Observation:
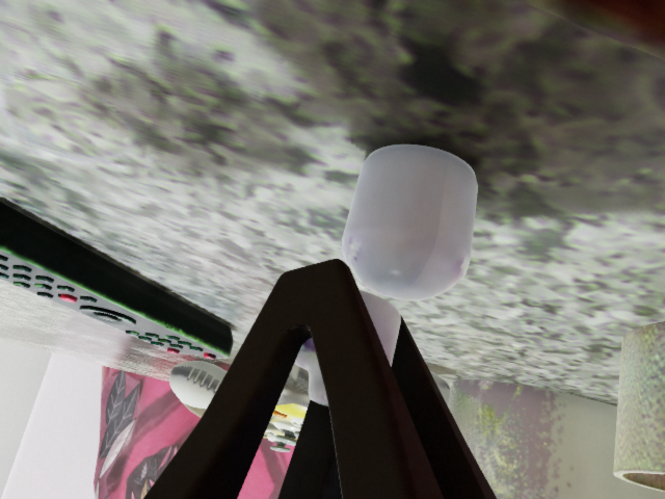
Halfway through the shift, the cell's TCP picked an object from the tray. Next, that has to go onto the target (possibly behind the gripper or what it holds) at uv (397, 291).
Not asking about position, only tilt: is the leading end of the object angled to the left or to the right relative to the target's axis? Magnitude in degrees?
0 degrees
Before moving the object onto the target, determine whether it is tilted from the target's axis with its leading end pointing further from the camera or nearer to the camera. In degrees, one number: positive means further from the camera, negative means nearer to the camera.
+5
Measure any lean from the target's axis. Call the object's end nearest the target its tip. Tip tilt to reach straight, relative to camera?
5° toward the camera.
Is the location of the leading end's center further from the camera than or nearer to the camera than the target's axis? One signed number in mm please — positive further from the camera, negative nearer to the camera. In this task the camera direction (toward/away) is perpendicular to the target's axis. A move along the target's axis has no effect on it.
-9
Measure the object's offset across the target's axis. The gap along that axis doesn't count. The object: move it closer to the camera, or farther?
Farther
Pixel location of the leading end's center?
(348, 305)
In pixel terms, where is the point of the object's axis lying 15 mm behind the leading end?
(333, 374)
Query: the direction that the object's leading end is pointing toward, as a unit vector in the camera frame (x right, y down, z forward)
[0.20, -0.89, 0.41]
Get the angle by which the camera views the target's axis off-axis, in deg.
73 degrees
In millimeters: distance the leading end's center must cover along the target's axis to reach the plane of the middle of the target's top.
8 mm
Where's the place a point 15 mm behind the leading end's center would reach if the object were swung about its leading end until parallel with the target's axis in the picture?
(333, 375)
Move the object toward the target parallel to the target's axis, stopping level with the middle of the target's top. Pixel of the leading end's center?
(355, 269)
